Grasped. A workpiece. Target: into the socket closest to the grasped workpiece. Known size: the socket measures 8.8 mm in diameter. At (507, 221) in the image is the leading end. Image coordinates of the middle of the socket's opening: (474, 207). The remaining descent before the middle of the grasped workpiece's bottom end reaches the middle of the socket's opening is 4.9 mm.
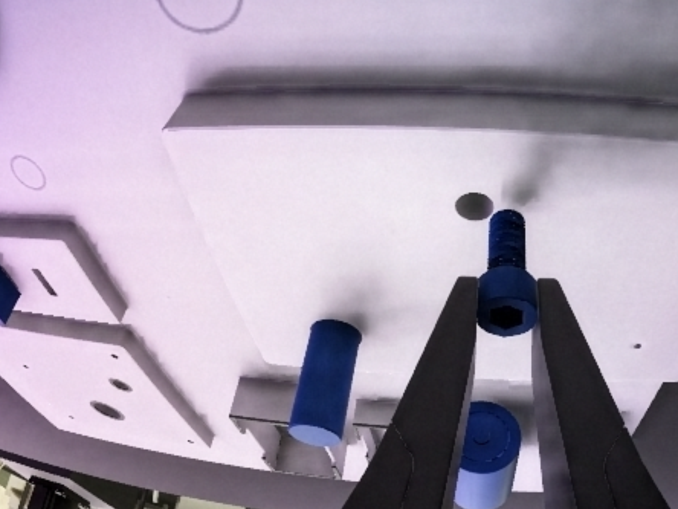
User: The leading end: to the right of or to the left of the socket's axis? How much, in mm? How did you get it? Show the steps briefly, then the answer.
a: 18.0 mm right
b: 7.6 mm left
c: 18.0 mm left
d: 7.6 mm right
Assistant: Leading end at (507, 221), socket at (474, 207)
Gap along the axis ≈ 4.9 mm
Pushed straight in, it lands at (507, 206)
Its miss has a component of 32.5 px right
Scale that way ≈ 4.27 px/mm
Offset = 32.5 / 4.27 = 7.6 mm
Answer: d
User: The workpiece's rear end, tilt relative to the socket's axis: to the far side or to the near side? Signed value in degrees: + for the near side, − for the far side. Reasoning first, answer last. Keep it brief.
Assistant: If it were straight, the workpiece would be seen about 45° from end-on
It's seen about 41° from end-on
Its rear end leans 45 - 41 = 4° to the near side, so its leading end points to the far side
Answer: +4
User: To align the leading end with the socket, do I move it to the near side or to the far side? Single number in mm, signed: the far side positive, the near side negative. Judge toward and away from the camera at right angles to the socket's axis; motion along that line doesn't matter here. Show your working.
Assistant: Leading end at (507, 221), socket at (474, 207)
Gap along the axis ≈ 4.9 mm
Pushed straight in, it lands at (507, 206)
Its miss has a component of 2.0 px to the near side
Scale that way ≈ 3.07 px/mm
Offset = 2.0 / 3.07 = 0.7 mm
Answer: +0.7
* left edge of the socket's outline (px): (455, 206)
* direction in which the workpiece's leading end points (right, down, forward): [0.03, -0.69, 0.73]
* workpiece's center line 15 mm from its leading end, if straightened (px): (506, 271)
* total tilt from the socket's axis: 4°
